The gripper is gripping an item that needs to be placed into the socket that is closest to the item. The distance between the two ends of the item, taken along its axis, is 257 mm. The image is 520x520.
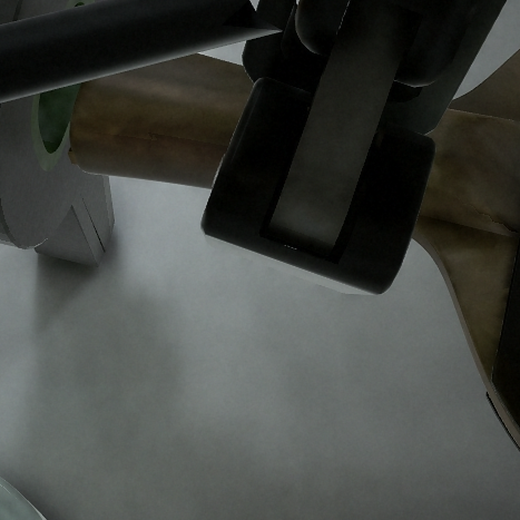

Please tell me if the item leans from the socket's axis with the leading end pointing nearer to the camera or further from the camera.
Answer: further
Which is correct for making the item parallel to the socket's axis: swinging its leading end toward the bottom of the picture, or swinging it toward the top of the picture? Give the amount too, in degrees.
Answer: up, 1°
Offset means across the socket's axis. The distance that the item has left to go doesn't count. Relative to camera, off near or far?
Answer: Near
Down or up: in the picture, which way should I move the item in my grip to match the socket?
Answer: up
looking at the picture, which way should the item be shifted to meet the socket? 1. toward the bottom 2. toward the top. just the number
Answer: 2
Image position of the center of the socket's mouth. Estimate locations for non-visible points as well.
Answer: (66, 78)
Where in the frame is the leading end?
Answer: (93, 98)
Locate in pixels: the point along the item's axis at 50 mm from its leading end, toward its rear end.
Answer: (301, 142)
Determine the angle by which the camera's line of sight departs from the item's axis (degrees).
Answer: 72°
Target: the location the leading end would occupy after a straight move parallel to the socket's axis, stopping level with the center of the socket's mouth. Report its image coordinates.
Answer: (58, 91)
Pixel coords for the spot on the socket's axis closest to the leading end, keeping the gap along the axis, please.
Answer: (100, 85)
